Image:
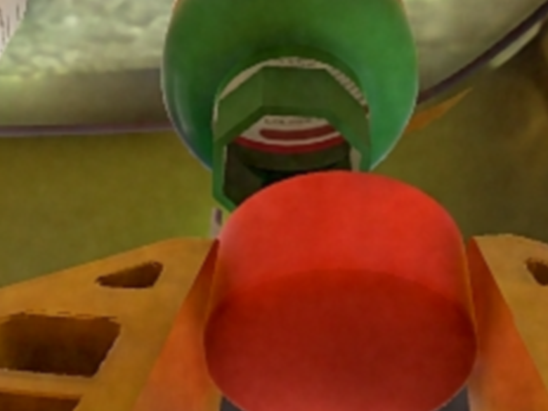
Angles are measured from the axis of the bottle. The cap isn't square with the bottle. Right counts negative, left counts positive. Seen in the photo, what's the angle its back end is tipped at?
4°
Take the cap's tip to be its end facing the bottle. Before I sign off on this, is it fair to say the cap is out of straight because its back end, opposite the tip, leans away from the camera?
Yes
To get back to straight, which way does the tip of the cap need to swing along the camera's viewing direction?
Away from the camera
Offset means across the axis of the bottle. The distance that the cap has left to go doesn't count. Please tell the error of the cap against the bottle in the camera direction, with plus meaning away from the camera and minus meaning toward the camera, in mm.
-3 mm
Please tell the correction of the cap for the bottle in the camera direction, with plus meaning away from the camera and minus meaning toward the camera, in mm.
+3 mm
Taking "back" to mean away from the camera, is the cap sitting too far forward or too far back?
too far forward
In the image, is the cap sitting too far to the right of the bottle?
Yes
